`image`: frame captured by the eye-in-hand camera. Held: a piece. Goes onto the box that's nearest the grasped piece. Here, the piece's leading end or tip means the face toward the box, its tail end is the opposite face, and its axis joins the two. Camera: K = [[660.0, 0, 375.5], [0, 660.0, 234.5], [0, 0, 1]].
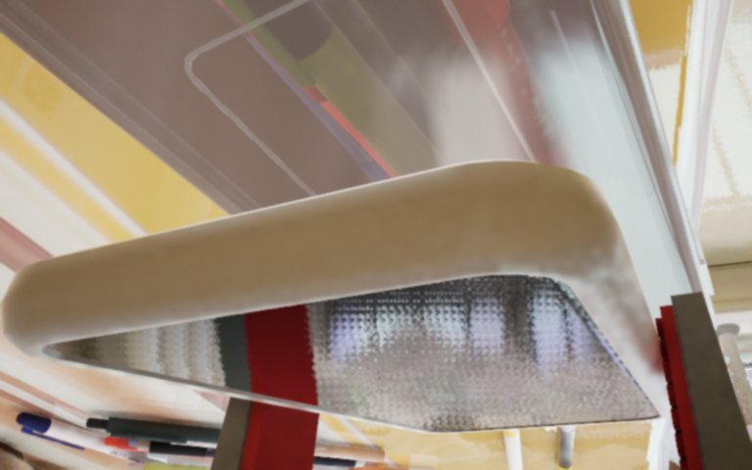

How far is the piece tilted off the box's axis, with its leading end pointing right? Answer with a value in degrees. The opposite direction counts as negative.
0

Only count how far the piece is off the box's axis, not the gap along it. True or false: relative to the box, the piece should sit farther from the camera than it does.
False

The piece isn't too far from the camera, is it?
Yes, it is.

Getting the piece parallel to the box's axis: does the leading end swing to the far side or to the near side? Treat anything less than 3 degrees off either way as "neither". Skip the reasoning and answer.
Far side

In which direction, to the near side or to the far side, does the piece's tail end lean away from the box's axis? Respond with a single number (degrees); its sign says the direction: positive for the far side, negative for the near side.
12

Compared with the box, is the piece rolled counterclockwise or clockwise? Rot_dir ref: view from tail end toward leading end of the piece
Clockwise

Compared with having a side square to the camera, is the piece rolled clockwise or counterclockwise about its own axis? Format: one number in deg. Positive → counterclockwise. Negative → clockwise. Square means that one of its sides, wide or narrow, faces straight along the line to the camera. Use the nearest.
18
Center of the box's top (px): [458, 231]
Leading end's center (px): [457, 344]
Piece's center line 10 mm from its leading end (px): [461, 395]
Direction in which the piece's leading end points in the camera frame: [-0.02, -0.93, 0.37]
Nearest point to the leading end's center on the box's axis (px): [464, 319]
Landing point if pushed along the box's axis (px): [452, 260]
